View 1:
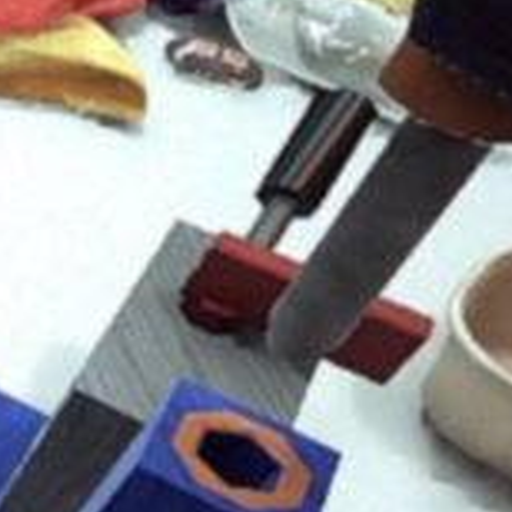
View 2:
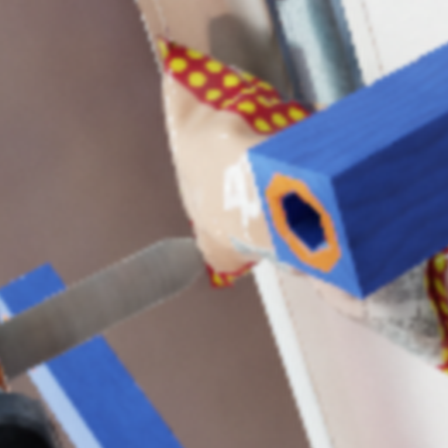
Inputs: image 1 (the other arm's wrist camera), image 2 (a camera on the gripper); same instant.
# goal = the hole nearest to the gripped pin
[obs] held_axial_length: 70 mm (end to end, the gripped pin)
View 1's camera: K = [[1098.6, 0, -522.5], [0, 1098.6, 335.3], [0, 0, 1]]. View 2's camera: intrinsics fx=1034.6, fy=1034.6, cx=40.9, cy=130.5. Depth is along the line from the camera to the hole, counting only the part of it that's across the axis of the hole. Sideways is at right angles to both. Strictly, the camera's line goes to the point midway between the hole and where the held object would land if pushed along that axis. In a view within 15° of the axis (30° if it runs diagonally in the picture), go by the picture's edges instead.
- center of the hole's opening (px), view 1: [240, 458]
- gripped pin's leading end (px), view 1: [289, 349]
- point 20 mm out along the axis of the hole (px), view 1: [310, 379]
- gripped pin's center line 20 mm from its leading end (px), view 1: [361, 250]
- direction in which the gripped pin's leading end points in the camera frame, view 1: [0.00, 0.72, 0.70]
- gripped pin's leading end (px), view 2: [196, 253]
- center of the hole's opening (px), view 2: [301, 222]
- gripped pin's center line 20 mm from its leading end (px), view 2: [105, 299]
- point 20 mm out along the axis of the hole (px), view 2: [218, 270]
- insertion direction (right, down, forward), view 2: [0.85, -0.42, 0.31]
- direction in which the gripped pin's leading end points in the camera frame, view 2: [0.88, -0.40, 0.27]
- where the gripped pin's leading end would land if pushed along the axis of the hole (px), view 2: [283, 203]
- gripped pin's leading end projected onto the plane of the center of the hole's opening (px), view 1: [218, 434]

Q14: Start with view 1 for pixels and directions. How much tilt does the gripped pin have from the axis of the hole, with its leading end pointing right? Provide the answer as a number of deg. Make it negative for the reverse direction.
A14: 2.9

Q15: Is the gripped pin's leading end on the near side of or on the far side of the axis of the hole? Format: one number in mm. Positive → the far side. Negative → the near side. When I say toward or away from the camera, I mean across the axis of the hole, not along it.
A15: 2.3

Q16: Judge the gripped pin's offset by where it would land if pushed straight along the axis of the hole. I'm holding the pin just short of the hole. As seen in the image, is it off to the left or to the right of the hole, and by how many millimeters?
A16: To the left, 4.7 mm

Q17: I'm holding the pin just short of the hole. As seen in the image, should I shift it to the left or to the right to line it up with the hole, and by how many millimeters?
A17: To the right, 4.7 mm

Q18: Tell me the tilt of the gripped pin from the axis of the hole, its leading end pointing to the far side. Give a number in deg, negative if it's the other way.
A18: -0.4

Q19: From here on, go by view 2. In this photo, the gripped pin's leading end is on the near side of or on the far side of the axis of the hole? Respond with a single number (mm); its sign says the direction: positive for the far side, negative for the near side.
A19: 2.1

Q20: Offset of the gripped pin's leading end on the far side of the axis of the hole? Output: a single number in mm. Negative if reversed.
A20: 2.1
